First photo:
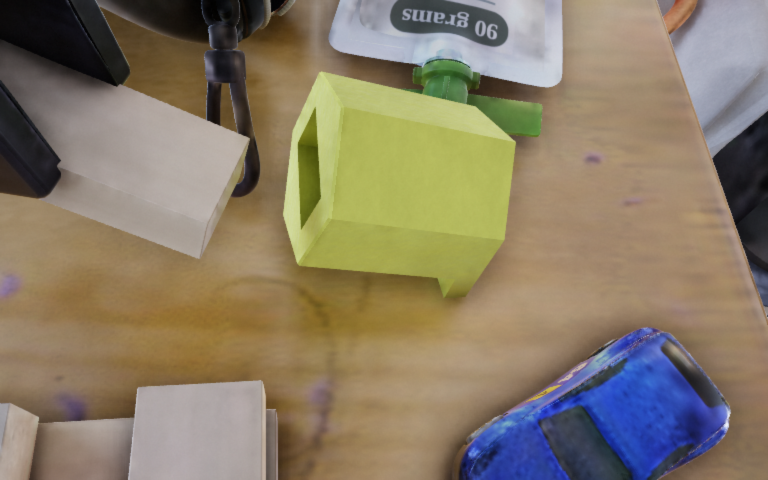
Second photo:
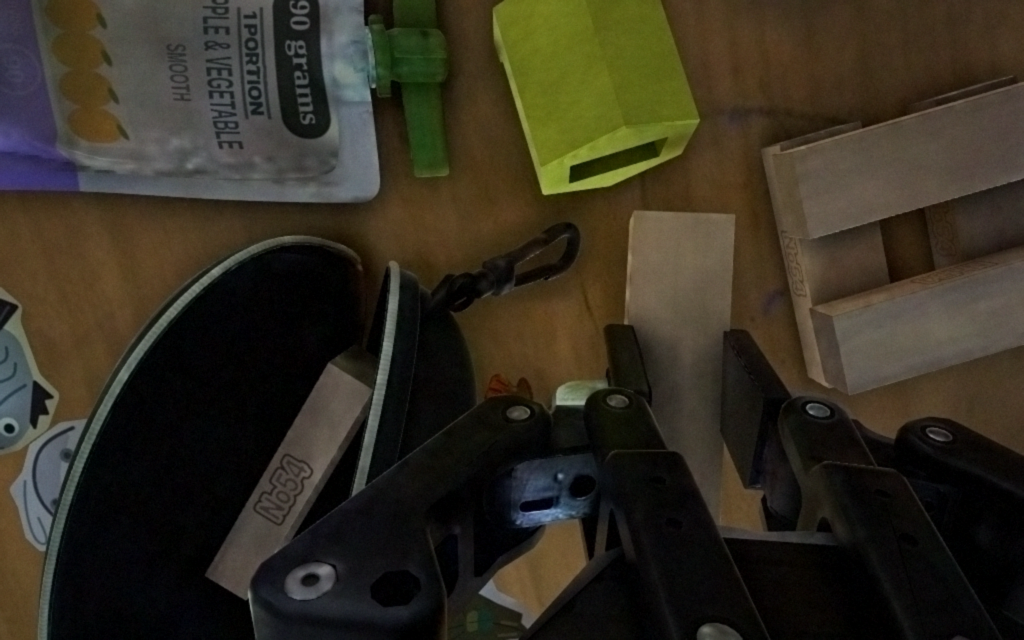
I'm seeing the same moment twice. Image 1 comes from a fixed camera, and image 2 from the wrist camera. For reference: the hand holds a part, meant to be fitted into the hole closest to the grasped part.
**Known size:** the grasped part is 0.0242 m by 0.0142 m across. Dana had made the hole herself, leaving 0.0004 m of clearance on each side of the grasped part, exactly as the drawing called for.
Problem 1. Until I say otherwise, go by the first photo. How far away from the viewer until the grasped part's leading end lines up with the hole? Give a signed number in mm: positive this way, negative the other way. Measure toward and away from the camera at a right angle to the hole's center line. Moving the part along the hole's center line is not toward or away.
6.2
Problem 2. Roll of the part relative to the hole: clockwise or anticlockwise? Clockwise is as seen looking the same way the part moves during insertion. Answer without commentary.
anticlockwise
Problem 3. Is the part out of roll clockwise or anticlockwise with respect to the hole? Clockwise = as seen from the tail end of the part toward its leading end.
anticlockwise
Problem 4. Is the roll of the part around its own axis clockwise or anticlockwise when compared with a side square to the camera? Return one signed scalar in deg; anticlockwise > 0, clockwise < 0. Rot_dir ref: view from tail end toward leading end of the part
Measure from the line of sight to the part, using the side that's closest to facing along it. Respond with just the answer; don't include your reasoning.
35
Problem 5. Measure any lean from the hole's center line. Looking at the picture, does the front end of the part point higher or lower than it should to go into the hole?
lower
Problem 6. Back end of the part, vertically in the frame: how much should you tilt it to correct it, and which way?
14°, down
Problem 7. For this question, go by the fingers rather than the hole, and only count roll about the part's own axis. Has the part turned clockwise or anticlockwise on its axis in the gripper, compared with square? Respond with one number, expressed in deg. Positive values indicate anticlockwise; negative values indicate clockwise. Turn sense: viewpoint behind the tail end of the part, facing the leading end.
4
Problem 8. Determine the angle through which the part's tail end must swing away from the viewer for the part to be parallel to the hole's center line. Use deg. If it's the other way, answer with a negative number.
-14
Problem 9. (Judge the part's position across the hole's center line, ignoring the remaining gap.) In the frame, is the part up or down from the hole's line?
It's down from the line in the frame.
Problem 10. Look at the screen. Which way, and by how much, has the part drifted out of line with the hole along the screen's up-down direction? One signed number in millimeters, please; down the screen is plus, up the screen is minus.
+9.1 mm
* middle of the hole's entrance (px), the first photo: (308, 168)
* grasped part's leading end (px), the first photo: (225, 198)
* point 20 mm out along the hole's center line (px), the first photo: (220, 154)
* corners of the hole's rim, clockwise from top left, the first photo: (315, 105), (321, 197), (300, 230), (297, 143)
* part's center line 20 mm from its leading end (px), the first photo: (132, 161)
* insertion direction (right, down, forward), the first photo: [0.91, 0.10, 0.40]
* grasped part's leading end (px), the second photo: (680, 217)
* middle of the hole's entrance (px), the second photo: (616, 161)
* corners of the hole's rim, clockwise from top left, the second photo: (570, 166), (668, 136), (659, 156), (568, 183)
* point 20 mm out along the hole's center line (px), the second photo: (639, 234)
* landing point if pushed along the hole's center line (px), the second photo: (657, 148)
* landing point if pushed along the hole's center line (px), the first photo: (310, 209)
